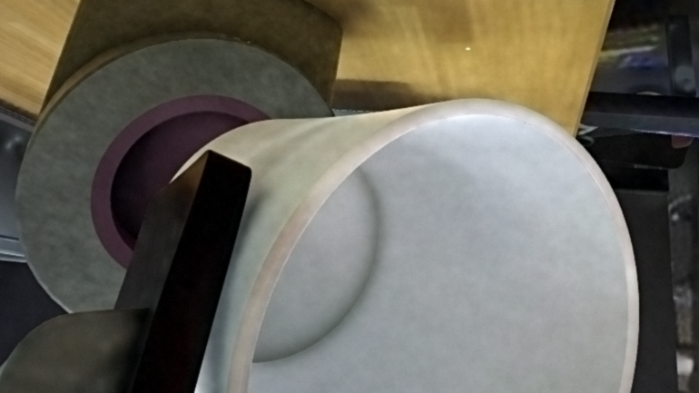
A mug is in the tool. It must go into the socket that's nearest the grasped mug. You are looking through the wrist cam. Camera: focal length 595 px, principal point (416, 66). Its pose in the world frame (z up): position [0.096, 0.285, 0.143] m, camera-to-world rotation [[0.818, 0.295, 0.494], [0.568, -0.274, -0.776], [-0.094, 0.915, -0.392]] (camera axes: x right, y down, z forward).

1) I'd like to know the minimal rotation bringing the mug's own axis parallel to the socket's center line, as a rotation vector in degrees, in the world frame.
[11, 0, 1]

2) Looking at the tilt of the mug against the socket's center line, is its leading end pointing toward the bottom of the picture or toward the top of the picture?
down

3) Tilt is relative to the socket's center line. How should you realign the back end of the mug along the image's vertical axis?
Tilt it down

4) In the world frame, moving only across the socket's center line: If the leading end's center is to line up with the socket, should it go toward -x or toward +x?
+x

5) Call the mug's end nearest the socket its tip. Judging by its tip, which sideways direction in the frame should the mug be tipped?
Right

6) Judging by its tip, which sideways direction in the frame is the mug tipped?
Left

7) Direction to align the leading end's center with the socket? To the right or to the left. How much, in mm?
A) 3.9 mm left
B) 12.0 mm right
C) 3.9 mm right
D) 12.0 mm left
A

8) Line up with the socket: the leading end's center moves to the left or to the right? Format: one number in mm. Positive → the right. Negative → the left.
-3.9

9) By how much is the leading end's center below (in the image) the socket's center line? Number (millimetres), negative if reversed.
-16.5

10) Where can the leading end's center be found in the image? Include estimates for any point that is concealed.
(276, 240)

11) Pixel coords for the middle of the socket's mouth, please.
(201, 191)

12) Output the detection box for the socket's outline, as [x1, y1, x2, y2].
[110, 111, 281, 269]

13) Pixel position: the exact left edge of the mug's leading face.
(144, 271)

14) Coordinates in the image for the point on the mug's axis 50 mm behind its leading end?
(367, 289)

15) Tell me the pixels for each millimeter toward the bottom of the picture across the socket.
2.4

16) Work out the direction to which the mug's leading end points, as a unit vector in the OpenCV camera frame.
[-0.55, 0.06, 0.84]

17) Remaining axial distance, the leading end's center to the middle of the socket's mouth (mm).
96.9 mm

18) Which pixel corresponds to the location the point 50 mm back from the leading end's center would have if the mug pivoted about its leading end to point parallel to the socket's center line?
(349, 340)
